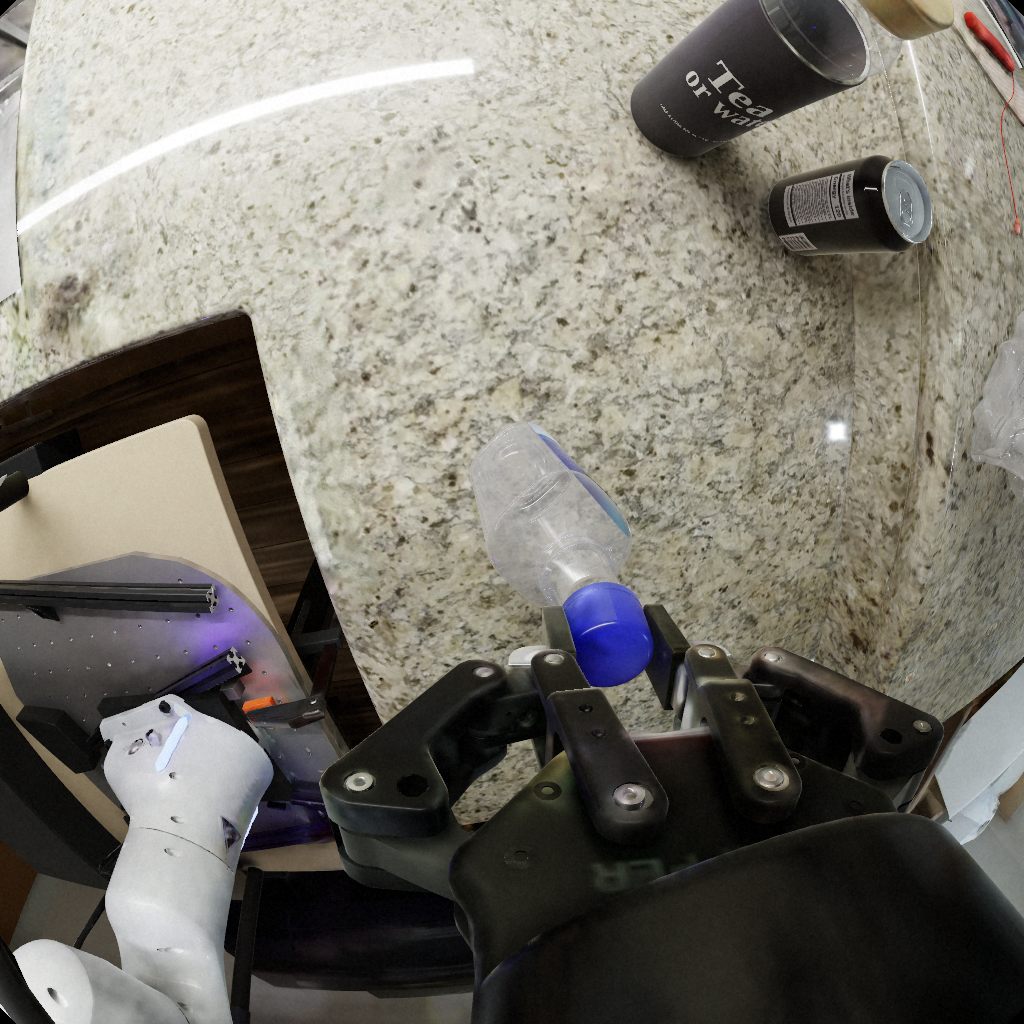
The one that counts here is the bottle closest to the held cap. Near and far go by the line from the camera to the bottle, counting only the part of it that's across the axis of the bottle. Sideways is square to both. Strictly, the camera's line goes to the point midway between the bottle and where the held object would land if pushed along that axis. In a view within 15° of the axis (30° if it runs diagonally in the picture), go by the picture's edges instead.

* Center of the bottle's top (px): (593, 602)
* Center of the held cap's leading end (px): (600, 617)
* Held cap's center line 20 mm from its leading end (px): (609, 652)
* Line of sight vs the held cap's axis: 38°
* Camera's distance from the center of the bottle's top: 19.1 cm
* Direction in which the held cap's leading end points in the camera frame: [0.00, -0.41, 0.91]
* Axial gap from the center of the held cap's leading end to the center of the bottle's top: 12.2 mm
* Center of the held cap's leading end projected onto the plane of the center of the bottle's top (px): (590, 599)
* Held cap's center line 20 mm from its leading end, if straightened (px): (618, 650)
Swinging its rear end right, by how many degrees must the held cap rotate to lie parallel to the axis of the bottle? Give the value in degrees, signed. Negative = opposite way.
+9
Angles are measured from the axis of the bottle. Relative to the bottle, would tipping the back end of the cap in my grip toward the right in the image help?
Yes
